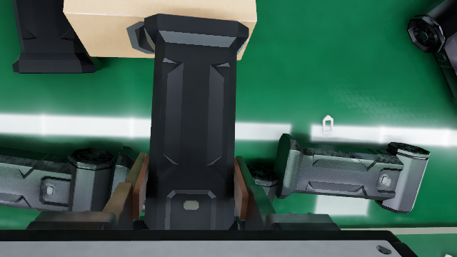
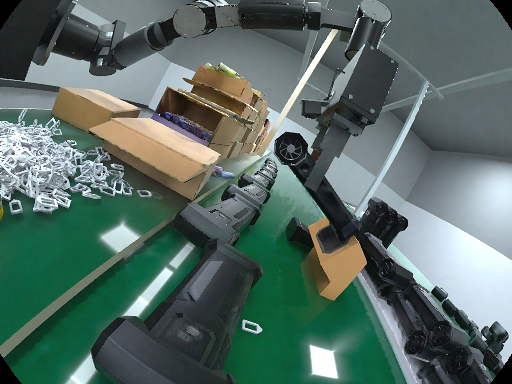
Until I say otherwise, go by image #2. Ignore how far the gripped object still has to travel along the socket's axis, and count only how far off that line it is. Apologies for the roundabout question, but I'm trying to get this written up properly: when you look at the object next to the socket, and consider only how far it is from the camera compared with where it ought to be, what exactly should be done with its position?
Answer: Move it farther from the camera

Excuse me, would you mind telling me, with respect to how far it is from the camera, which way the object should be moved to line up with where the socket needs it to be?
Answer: Farther from the camera

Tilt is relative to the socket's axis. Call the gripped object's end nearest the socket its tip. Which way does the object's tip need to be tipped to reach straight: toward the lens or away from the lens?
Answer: Away from the lens, by 2.7°.

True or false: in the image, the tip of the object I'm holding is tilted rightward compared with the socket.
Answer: True

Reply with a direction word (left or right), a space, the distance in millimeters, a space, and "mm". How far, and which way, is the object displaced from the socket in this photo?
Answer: right 25 mm
